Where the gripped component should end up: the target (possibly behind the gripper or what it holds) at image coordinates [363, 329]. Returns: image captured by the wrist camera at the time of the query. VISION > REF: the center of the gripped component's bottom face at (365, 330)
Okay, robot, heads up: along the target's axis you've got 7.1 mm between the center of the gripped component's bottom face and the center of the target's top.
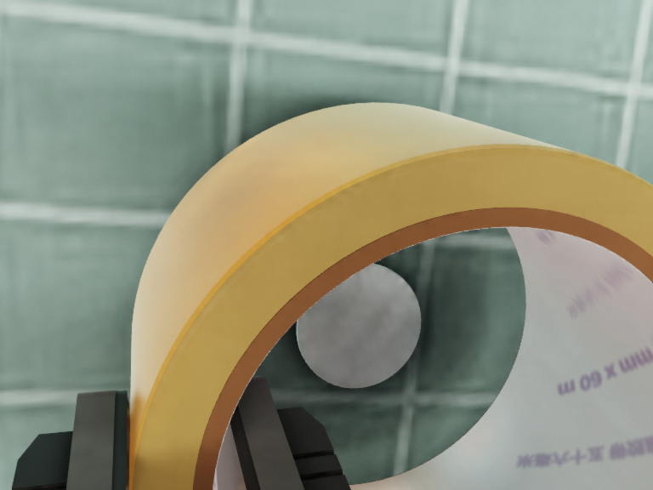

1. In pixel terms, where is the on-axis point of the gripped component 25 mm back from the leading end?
(405, 385)

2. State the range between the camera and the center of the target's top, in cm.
16.3 cm

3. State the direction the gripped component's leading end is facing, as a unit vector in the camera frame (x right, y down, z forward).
[-0.24, -0.28, 0.93]

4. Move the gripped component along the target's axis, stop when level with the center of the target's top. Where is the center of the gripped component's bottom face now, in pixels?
(355, 320)

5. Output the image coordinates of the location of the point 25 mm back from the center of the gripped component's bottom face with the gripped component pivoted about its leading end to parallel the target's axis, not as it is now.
(407, 373)

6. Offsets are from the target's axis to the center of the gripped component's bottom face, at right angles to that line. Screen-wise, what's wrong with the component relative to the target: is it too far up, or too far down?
It's too far up on the screen.

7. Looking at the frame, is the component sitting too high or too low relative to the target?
Too high

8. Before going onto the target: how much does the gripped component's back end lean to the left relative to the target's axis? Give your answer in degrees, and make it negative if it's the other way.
1

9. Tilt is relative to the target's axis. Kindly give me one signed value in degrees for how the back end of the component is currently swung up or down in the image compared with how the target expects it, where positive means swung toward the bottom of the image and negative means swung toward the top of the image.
+5°

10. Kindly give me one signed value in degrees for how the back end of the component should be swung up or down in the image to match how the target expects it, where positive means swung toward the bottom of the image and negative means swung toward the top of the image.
-5°
